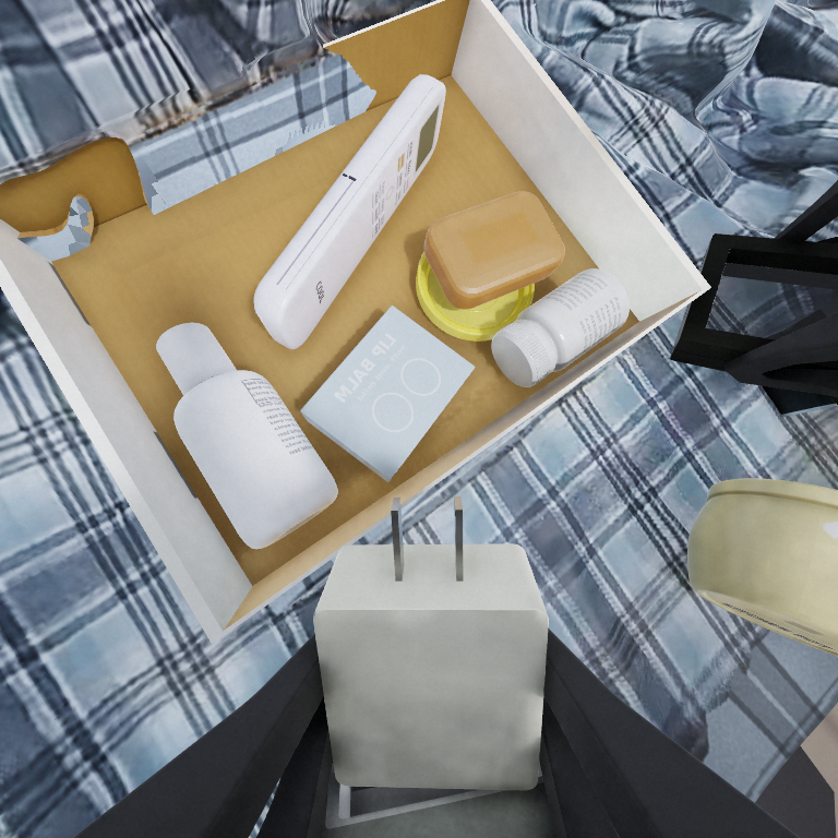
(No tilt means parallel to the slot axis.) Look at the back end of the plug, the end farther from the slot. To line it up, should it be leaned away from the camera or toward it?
Away

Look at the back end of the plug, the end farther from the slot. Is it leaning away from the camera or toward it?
Toward it

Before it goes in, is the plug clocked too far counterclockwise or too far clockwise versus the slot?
clockwise

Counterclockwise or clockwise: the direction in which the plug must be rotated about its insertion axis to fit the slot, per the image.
counterclockwise

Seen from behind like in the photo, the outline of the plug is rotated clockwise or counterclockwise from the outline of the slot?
clockwise
